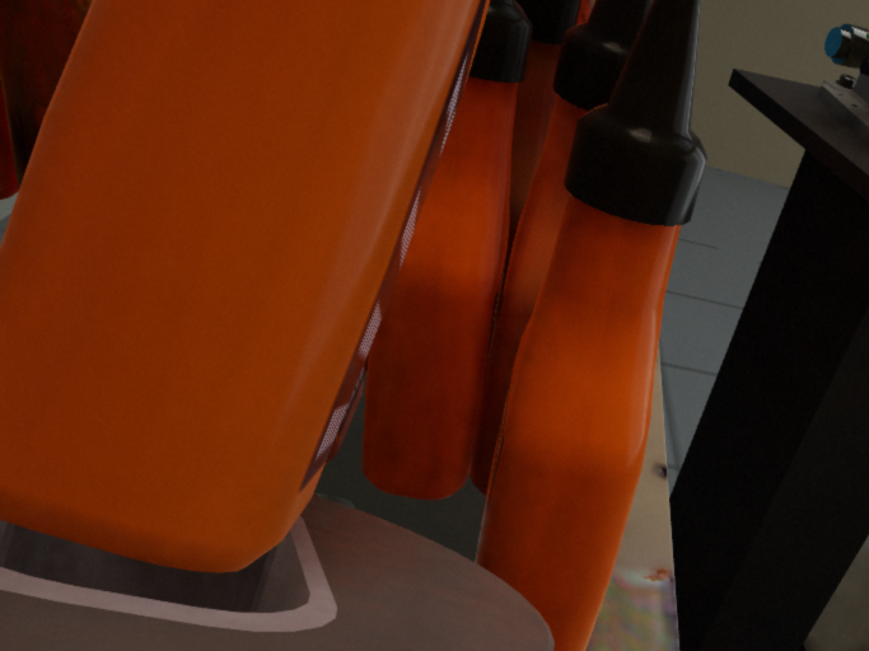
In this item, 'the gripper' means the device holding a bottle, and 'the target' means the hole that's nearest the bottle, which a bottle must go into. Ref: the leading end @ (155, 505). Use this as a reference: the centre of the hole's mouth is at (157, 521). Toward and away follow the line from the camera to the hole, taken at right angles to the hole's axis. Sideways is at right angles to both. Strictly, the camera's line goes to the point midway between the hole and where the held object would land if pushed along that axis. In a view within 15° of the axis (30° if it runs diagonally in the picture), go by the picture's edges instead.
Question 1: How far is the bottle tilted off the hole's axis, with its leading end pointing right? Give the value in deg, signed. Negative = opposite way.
-3

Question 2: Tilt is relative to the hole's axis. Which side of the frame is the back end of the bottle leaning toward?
Right

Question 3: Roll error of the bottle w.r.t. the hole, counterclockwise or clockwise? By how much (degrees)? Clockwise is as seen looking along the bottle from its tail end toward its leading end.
Clockwise, 11°

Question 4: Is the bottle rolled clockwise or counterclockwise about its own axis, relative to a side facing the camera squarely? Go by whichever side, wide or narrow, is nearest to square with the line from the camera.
Clockwise

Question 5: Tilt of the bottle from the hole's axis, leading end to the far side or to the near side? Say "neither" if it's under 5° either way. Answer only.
neither

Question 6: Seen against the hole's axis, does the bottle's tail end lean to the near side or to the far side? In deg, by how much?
Far side, 1°

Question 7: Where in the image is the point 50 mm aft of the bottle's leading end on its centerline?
(301, 113)

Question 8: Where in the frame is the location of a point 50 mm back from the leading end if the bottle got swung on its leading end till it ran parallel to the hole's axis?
(281, 101)

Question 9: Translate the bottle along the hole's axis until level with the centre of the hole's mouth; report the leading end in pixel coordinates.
(151, 520)
